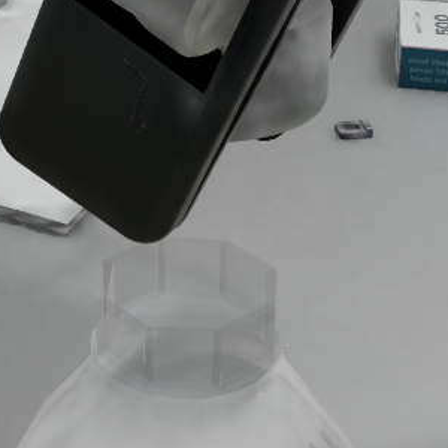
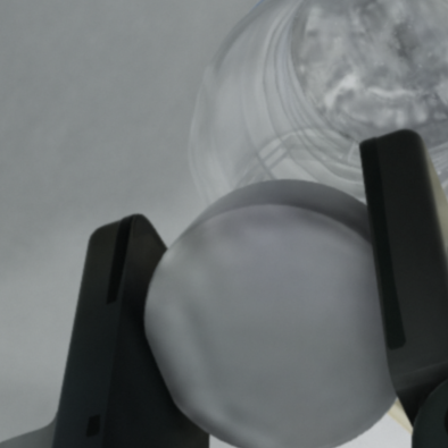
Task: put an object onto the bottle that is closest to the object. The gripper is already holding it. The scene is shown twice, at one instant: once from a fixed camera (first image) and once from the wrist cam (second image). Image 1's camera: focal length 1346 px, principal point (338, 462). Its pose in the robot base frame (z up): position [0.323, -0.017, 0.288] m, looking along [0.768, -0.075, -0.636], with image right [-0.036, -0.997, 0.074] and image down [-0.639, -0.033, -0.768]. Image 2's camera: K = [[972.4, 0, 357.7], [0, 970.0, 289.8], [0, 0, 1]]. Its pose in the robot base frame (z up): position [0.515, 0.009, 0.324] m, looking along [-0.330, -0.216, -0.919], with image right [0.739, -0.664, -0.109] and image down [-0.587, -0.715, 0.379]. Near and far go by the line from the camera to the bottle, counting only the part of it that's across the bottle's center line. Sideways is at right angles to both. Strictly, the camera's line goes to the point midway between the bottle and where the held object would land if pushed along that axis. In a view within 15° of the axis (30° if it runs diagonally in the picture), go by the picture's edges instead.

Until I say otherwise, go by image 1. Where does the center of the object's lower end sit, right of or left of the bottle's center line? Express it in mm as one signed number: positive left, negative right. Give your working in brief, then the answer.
Leading end at (201, 96), bottle at (188, 283)
Gap along the axis ≈ 24.9 mm
Pushed straight on, it lands at (199, 279)
Its miss has a component of 11.9 px right
Scale that way ≈ 7.87 px/mm
Offset = 11.9 / 7.87 = 1.5 mm
Answer: -1.5
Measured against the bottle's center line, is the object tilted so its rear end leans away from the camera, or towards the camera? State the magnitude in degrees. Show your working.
If it were straight, the object would be seen about 65° from end-on
It's seen about 69° from end-on
Its rear end leans 69 - 65 = 4° away from the camera, so its leading end points towards the camera
Answer: Away, 4 degrees
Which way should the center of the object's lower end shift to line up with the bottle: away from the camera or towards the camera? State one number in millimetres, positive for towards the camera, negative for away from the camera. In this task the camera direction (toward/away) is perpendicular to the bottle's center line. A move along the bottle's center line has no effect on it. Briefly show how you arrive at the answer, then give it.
Image 1: leading end at (201, 96), bottle at (188, 283)
Image 2: leading end at (293, 299), bottle at (310, 228)
Let g be the gap along the axis, d the offset away from image 1's camera, and s the offset to the right in image 1
s ≈ 1.5 mm
In image 1 it looks 21.6 mm out along the axis: 0.85 g + 0.53 d = 21.6
In image 2 it looks 8.4 mm out along the axis: 0.36 g - 0.88 d + 0.33 s = 8.4
Solving: g = 24.7 mm, d = 1.1 mm
Answer: 1.1
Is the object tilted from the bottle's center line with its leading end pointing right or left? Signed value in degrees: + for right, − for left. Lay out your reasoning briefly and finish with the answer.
Leading end at (201, 96)
10 mm back along its center line: (200, 9)
If it were straight, that would be at (202, 11)
The difference has a component of 2.2 px left
At about 8.99 px/mm, that's 2.2 / 8.99 = 0.2 mm
Its rear end leans asin(0.2 / 10) = 1° that way, so its leading end points right
Answer: 1
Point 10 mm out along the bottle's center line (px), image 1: (188, 214)
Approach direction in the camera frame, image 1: [-0.07, 0.77, 0.64]
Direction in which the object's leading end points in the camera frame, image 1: [-0.04, 0.81, 0.59]
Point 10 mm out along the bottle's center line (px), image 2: (299, 253)
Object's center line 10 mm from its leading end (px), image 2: (280, 330)
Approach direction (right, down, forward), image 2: [0.11, -0.38, 0.92]
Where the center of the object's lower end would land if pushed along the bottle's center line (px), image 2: (323, 231)
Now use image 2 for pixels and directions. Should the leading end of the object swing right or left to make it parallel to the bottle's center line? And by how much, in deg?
0 degrees
